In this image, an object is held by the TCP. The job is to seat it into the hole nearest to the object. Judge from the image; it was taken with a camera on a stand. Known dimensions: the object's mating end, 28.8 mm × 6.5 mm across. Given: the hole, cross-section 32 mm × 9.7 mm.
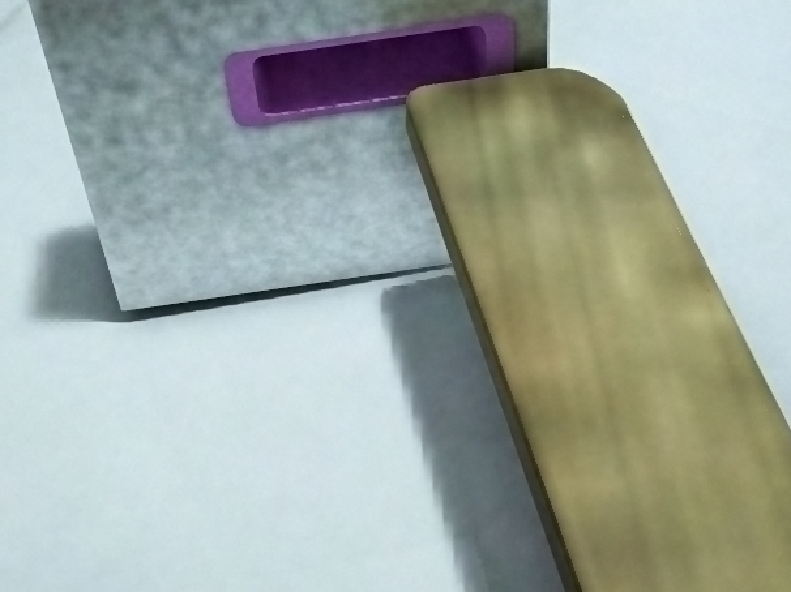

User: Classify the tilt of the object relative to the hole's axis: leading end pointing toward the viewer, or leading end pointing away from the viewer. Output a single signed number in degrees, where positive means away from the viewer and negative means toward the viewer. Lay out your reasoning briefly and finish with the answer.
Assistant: Leading end at [505, 87]
50 mm back along its center line: [611, 360]
If it were straight, that would be at [609, 339]
The difference has a component of 22.0 px away from the viewer
At about 6.43 px/mm, that's 22.0 / 6.43 = 3.4 mm
Its tail end leans asin(3.4 / 50) = 4° that way, so its leading end points toward the viewer
So: -4

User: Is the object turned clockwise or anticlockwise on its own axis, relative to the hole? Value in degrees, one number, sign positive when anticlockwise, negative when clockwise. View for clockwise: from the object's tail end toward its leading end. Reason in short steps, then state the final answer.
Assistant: Across its leading end, its midline runs from [433, 93] to [576, 80]
Matched to the hole, that would run from [433, 97] to [576, 76]
So it's rolled about 4° clockwise
So: -4

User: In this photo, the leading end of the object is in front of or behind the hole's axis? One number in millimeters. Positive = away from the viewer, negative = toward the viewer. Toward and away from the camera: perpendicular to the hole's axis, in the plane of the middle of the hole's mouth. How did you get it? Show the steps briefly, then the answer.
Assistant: Leading end at [505, 87], hole at [371, 71]
Gap along the axis ≈ 1.8 mm
Pushed straight in, it lands at [502, 80]
Its miss has a component of 50.6 px away from the viewer
Scale that way ≈ 6.08 px/mm
Offset = 50.6 / 6.08 = 8.3 mm
So: 8.3
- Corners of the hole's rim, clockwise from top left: [250, 58], [485, 24], [487, 85], [260, 118]
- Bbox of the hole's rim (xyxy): [250, 24, 487, 118]
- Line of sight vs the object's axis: 39°
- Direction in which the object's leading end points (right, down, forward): [-0.11, -0.66, 0.74]
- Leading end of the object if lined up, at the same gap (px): [372, 78]
